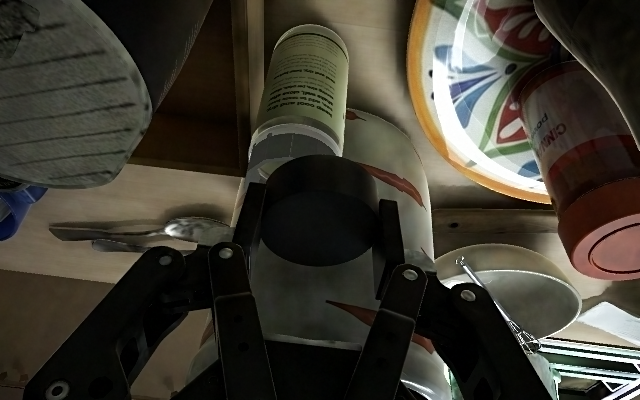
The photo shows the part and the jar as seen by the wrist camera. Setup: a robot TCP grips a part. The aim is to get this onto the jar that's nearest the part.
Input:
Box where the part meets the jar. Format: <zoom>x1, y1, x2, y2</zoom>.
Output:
<zoom>190, 60, 470, 340</zoom>
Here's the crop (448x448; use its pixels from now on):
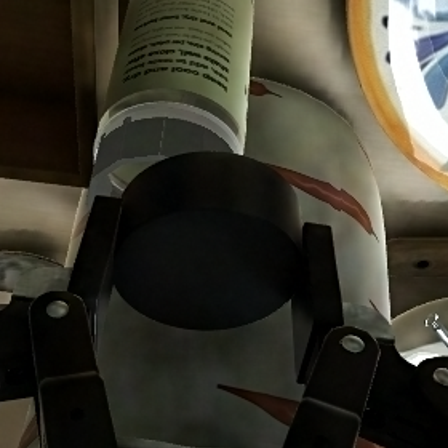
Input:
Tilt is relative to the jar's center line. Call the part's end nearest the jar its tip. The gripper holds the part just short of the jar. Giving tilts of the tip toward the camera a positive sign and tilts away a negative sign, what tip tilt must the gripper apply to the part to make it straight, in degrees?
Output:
+3°
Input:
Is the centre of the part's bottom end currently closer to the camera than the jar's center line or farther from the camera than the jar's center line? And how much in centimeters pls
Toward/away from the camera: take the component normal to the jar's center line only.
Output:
1.18 cm closer
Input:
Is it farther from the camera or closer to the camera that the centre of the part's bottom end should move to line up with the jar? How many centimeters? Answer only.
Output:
1.18 cm farther
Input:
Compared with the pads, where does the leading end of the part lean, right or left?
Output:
left
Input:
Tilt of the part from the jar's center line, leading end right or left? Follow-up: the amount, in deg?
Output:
3° left
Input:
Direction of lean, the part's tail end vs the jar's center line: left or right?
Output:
right
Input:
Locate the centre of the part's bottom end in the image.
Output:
(208, 219)
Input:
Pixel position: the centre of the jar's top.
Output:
(161, 209)
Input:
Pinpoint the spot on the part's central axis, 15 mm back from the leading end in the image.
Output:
(207, 261)
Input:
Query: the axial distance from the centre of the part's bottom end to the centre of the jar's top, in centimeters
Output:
1.14
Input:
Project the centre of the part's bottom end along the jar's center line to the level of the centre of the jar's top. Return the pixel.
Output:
(211, 188)
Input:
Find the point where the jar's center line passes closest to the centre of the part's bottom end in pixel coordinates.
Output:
(156, 239)
